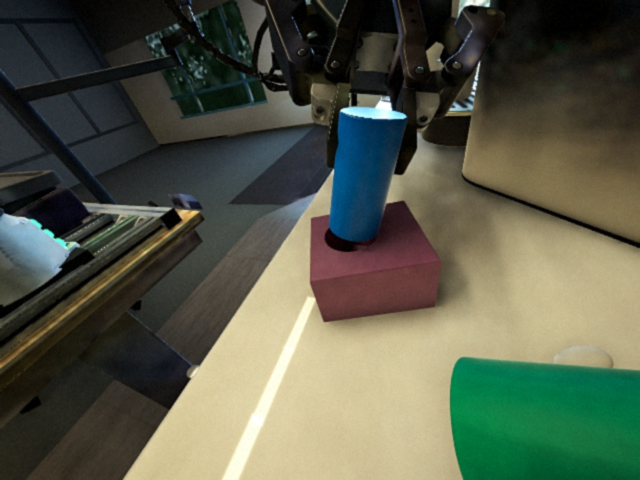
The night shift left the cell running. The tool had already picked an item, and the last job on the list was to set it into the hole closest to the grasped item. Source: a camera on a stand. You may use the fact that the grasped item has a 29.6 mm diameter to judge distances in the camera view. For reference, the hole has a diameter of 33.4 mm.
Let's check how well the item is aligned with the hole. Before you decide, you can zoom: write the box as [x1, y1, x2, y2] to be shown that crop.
[250, 80, 450, 280]
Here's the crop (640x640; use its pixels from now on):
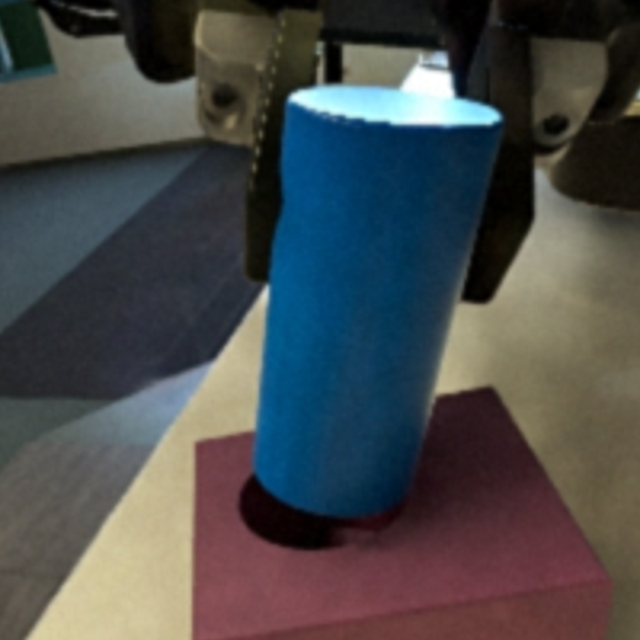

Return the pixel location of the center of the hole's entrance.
[322, 491]

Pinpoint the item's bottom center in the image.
[331, 470]

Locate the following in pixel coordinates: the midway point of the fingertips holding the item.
[368, 255]

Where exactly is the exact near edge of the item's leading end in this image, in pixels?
[340, 519]

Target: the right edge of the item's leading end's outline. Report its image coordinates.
[410, 474]

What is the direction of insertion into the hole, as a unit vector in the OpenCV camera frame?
[0.21, 0.76, 0.61]

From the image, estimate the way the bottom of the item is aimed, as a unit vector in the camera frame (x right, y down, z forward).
[-0.06, 0.79, 0.61]

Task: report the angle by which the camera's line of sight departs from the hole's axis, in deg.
52°

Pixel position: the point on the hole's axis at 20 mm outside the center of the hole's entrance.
[308, 403]

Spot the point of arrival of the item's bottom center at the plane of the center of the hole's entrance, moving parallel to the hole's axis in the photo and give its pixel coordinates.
[335, 495]

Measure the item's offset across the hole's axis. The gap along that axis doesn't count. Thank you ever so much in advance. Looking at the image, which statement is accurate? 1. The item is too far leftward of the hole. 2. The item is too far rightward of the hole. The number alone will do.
2

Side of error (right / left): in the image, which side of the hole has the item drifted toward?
Right

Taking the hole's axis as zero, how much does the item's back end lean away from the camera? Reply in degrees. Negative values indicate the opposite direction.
1

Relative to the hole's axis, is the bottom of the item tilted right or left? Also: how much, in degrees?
Left, 15°

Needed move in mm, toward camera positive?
-2.1 mm

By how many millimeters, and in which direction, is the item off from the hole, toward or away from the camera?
2.1 mm toward the camera

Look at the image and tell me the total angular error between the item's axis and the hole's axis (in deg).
15°

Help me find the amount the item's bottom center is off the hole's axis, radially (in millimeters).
3.1 mm
